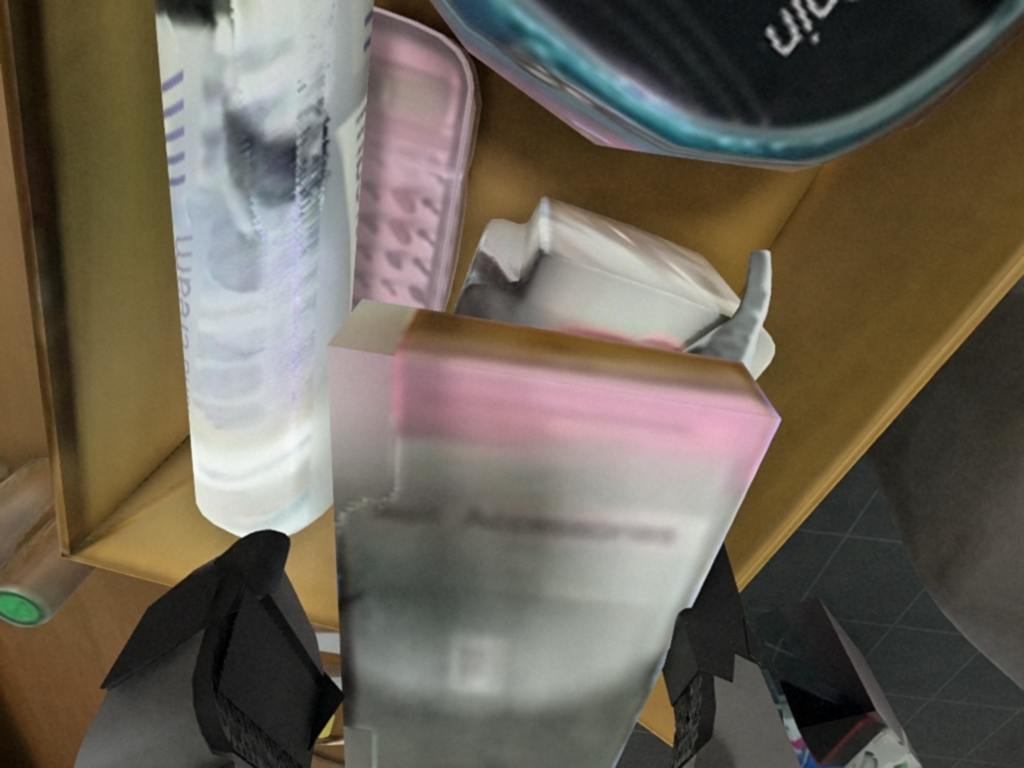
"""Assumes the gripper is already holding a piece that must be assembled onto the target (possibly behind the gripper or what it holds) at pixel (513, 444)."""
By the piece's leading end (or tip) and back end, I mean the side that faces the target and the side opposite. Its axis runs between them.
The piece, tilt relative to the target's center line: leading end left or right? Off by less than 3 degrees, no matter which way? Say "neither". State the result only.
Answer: neither
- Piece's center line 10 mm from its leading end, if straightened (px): (501, 618)
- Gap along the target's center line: 62.4 mm
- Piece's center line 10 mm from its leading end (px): (501, 618)
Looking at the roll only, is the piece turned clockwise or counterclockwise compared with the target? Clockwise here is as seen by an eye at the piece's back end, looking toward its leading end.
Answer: Counterclockwise
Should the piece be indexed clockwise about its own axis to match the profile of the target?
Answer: Yes
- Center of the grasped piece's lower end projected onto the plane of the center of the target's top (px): (516, 435)
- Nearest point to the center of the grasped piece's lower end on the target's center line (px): (501, 593)
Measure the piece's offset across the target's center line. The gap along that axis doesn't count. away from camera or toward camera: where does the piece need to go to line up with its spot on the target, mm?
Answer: away from camera, 3.9 mm
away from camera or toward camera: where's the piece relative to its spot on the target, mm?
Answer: toward camera, 3.9 mm
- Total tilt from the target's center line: 0 degrees
